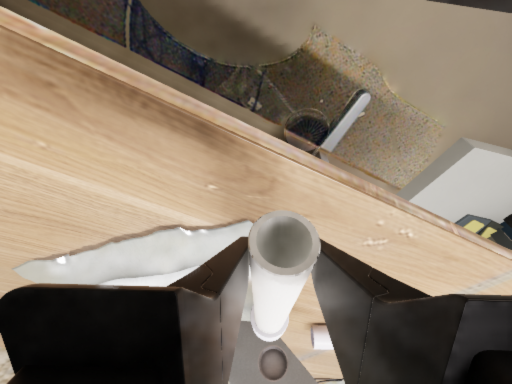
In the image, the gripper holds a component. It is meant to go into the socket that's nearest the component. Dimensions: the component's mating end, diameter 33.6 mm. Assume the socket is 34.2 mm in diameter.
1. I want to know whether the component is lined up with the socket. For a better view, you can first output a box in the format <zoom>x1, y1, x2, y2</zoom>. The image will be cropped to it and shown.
<zoom>150, 154, 380, 384</zoom>
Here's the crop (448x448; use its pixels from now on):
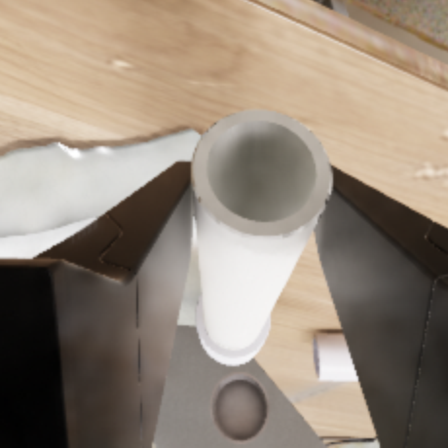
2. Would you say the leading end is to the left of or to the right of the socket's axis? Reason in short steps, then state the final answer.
Leading end at (231, 325), socket at (239, 406)
Gap along the axis ≈ 97.8 mm
Pushed straight in, it lands at (241, 383)
Its miss has a component of 3.5 px right
Scale that way ≈ 1.59 px/mm
Offset = 3.5 / 1.59 = 2.2 mm
Answer: Right
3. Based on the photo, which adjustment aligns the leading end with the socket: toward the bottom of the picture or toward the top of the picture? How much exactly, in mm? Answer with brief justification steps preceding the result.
Leading end at (231, 325), socket at (239, 406)
Gap along the axis ≈ 97.8 mm
Pushed straight in, it lands at (241, 383)
Its miss has a component of 23.1 px toward the top of the picture
Scale that way ≈ 1.88 px/mm
Offset = 23.1 / 1.88 = 12.3 mm
Answer: 12.3 mm down
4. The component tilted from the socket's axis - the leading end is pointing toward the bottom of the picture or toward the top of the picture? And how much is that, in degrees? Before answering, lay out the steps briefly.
Leading end at (231, 325)
50 mm back along its center line: (234, 306)
If it were straight, that would be at (223, 281)
The difference has a component of 23.8 px toward the bottom of the picture
At about 2.44 px/mm, that's 23.8 / 2.44 = 9.8 mm
Its back end leans asin(9.8 / 50) = 11° that way, so its leading end points toward the top of the picture
Answer: 11° up
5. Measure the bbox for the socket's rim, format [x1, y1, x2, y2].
[211, 374, 267, 441]
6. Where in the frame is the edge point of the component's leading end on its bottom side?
(232, 365)
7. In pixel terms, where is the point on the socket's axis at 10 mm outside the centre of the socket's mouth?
(238, 402)
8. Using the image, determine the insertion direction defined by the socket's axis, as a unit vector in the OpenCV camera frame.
[0.10, 0.74, 0.67]
